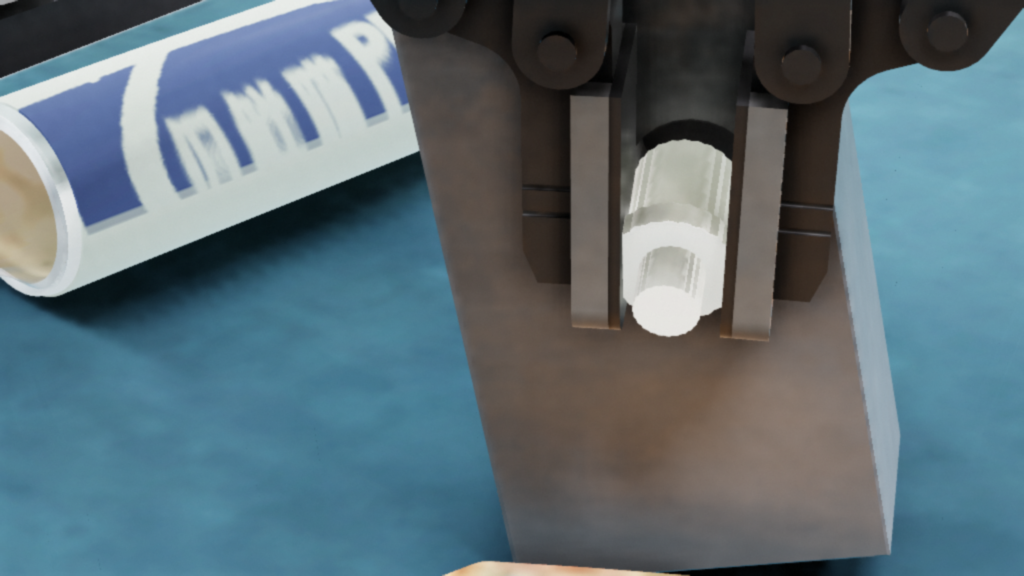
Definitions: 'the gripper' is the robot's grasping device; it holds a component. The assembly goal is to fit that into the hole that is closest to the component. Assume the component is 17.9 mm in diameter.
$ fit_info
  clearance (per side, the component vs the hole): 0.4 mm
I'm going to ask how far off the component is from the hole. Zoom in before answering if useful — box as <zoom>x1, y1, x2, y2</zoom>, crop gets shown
<zoom>450, 0, 810, 360</zoom>
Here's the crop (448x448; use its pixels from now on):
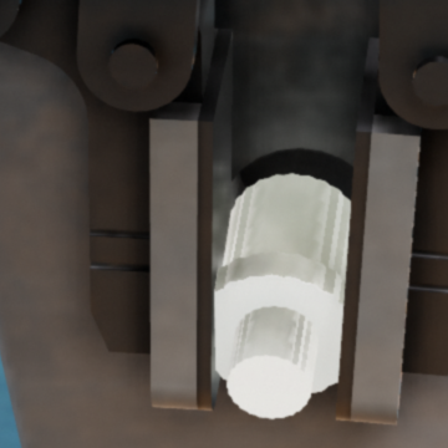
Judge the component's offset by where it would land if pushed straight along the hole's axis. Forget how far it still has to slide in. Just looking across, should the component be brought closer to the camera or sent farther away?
farther away
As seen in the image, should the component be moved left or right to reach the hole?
Right
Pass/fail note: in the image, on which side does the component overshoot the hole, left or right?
Left
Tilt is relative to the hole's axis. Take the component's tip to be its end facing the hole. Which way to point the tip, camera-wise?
Away from the camera.
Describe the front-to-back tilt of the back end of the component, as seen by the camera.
Leaning away from the camera
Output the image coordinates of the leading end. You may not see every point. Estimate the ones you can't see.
[295, 221]
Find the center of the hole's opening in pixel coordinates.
[302, 223]
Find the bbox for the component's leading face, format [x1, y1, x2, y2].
[230, 169, 361, 271]
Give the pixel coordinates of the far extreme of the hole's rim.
[285, 295]
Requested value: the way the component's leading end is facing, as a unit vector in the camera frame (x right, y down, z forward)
[0.15, -0.66, 0.73]
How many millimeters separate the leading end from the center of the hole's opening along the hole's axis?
4 mm
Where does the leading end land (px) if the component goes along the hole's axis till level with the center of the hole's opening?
[299, 207]
